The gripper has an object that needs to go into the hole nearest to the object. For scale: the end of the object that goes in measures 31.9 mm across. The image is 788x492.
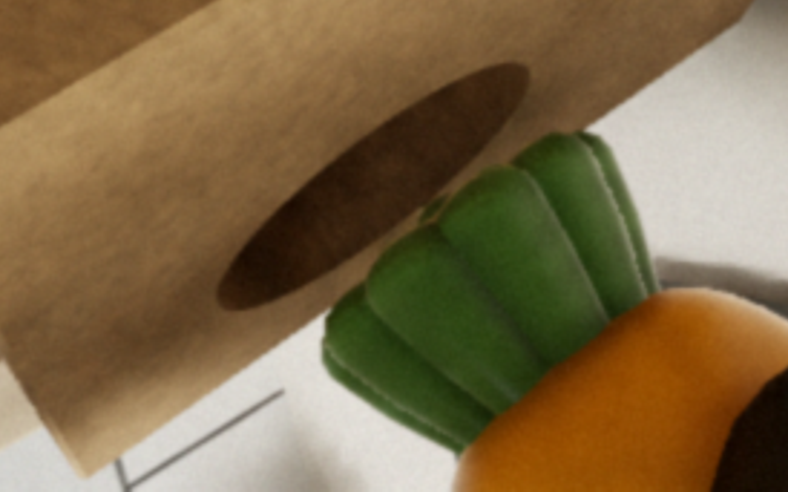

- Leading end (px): (429, 208)
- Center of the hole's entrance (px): (379, 189)
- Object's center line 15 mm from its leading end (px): (535, 342)
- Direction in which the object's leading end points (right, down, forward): [-0.62, -0.74, 0.26]
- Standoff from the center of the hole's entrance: 2.7 mm
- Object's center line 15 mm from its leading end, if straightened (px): (533, 343)
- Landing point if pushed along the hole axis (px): (411, 184)
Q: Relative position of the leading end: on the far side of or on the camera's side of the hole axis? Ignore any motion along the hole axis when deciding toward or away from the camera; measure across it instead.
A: Far side
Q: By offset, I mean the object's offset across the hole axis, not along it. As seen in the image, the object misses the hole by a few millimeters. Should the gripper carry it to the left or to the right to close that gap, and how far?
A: To the left, 2.4 mm
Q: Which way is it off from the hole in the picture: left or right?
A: Right
